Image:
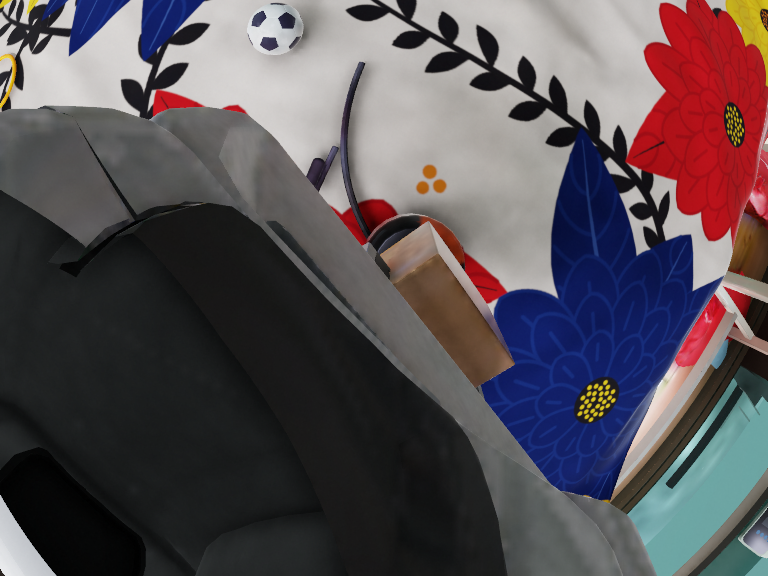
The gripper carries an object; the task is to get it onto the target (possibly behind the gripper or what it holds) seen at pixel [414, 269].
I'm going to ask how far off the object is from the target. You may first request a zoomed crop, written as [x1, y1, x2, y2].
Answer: [310, 200, 550, 440]
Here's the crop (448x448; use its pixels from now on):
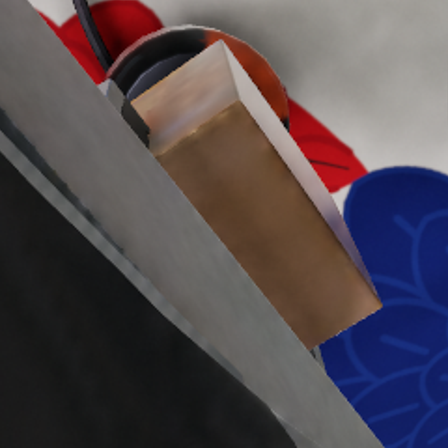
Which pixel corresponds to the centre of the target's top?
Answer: (194, 130)
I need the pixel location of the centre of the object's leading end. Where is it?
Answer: (195, 179)
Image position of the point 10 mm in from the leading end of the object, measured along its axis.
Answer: (196, 193)
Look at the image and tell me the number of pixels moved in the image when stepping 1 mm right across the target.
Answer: 3.3
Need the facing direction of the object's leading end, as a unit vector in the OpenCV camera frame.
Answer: [0.05, -0.38, 0.93]
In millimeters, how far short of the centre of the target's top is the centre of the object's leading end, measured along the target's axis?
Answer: Unclear from nearly end-on: probably 0 to 21 mm. A side view would settle it.
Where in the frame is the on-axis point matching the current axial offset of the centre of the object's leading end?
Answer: (201, 141)
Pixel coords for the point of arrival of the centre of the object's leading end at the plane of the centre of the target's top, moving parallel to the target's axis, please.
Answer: (189, 165)
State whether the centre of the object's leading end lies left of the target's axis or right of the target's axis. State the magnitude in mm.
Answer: 1.5 mm left
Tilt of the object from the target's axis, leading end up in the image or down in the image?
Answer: Up
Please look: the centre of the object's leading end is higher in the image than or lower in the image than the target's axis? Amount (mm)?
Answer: 11.1 mm lower
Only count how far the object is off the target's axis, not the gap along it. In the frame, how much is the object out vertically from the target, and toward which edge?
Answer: 11.1 mm, toward the bottom edge
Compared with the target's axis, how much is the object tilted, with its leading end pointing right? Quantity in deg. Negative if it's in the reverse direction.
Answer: +5
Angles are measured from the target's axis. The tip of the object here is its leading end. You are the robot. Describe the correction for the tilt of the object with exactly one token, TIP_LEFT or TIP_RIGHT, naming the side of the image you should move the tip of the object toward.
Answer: TIP_LEFT
